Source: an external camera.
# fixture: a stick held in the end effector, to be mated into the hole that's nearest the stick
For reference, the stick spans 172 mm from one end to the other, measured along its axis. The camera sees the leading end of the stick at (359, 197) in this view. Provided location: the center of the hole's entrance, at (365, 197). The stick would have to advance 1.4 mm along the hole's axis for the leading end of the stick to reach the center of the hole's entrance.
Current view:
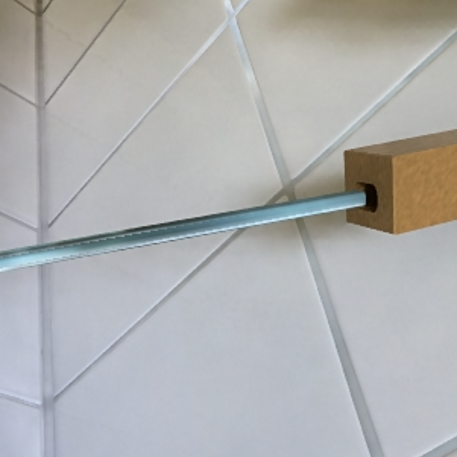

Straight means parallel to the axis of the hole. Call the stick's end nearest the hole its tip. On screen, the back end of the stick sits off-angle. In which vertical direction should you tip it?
Down

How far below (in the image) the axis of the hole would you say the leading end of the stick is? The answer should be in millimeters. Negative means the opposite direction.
0

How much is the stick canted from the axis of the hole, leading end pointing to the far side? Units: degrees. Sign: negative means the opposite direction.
-3

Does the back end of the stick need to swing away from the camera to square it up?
No
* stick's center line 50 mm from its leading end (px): (88, 246)
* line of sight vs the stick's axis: 59°
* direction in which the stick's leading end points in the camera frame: [0.92, -0.22, 0.33]
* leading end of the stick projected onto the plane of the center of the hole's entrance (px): (365, 196)
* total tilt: 4°
